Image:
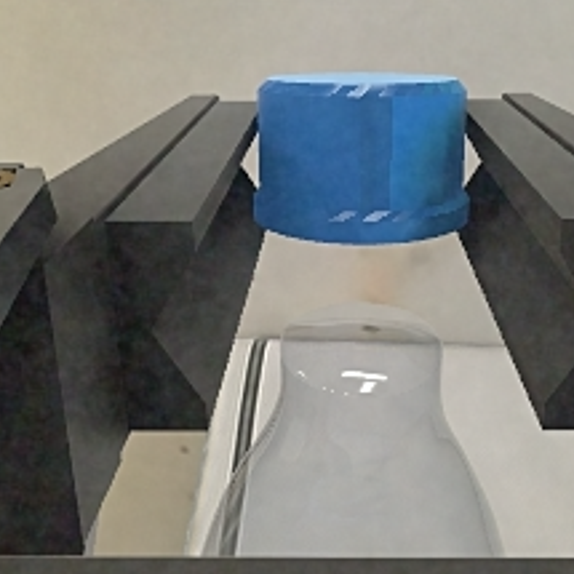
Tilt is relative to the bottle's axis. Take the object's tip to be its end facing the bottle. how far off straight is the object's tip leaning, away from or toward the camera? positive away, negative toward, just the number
-7°

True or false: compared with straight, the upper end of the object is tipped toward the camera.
False

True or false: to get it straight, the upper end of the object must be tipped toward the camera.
True

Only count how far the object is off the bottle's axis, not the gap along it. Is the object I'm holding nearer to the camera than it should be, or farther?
It's farther than it should be.
